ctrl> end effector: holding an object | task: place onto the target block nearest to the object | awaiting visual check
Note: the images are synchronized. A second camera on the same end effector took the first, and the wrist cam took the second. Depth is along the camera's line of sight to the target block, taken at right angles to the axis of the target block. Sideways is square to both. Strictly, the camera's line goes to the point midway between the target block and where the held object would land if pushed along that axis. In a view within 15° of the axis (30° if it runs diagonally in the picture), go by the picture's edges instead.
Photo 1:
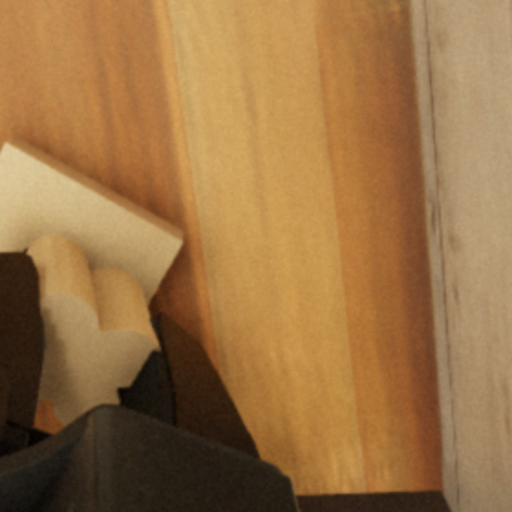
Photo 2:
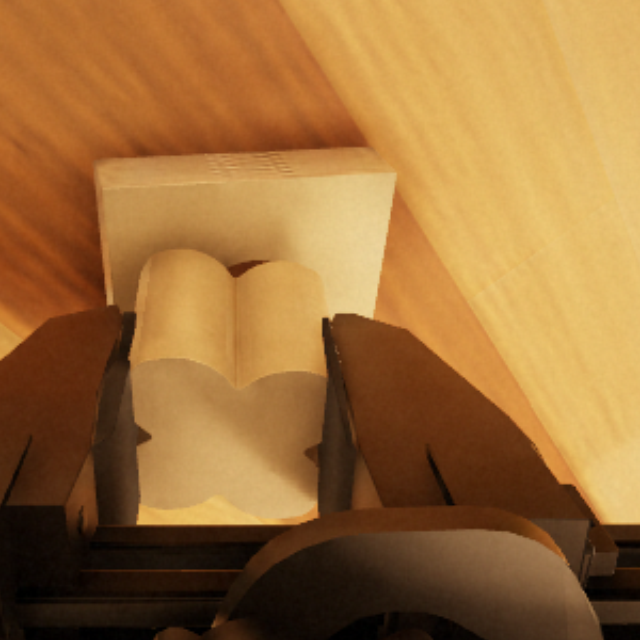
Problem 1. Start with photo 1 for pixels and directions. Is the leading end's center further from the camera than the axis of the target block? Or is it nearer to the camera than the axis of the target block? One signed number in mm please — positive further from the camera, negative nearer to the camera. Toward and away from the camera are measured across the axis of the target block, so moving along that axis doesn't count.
1.0
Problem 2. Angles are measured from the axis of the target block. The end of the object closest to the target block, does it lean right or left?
It leans left.
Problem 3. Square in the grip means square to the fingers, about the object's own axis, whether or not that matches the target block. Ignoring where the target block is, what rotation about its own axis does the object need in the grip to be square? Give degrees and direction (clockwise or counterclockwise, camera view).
7° counterclockwise
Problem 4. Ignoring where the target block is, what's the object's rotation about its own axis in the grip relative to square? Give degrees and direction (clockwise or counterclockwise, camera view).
7° clockwise
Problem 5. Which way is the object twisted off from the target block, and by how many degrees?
Clockwise, 7°
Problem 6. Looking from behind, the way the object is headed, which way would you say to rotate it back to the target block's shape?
Counterclockwise.
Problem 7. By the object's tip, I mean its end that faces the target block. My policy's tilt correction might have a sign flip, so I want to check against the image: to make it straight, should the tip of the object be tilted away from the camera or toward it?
The tip should be tilted away from the camera.
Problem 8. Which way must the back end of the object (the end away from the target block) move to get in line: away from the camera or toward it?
Toward it
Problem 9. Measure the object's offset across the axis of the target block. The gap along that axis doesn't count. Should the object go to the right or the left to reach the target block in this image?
The left
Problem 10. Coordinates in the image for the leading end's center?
[65, 301]
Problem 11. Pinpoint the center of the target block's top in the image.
[48, 279]
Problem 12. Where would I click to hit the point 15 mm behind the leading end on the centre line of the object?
[71, 336]
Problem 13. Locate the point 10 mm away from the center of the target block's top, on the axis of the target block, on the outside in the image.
[41, 293]
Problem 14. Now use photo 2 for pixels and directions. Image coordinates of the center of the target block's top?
[251, 307]
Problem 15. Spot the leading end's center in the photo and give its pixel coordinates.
[227, 328]
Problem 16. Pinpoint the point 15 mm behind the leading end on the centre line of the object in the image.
[227, 389]
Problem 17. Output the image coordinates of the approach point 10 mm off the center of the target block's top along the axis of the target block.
[270, 345]
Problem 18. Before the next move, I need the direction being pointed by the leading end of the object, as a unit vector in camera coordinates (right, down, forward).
[-0.03, -0.61, 0.79]
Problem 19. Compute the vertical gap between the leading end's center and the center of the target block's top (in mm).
5.3
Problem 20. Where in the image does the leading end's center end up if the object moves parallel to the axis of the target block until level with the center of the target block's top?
[218, 308]
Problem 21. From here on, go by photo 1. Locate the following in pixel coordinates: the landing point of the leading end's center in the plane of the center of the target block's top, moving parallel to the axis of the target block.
[69, 293]
